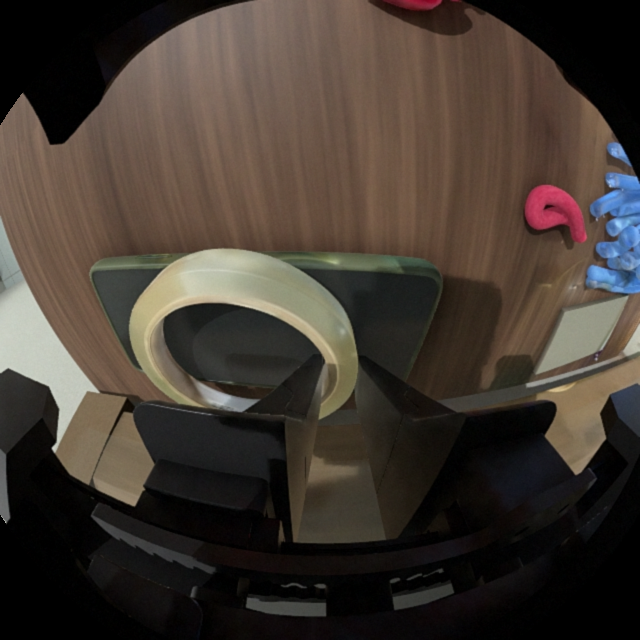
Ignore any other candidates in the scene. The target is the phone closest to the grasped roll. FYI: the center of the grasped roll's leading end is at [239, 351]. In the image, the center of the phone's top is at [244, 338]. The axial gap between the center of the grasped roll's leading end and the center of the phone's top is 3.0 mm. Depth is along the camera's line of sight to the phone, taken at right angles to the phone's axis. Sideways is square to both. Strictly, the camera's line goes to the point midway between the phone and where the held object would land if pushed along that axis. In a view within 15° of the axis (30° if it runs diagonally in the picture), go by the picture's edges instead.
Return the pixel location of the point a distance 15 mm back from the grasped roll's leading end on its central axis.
[232, 377]

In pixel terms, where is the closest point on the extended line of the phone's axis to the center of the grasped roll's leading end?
[242, 343]

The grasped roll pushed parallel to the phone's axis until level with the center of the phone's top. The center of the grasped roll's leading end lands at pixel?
[241, 347]

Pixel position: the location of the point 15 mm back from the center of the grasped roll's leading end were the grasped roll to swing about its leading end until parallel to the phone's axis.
[231, 377]

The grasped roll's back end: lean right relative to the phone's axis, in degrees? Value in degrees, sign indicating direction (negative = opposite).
+1

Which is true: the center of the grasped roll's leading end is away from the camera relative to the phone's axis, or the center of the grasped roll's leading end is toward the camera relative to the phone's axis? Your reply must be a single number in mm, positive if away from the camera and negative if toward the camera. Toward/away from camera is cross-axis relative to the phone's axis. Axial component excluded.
+5.9
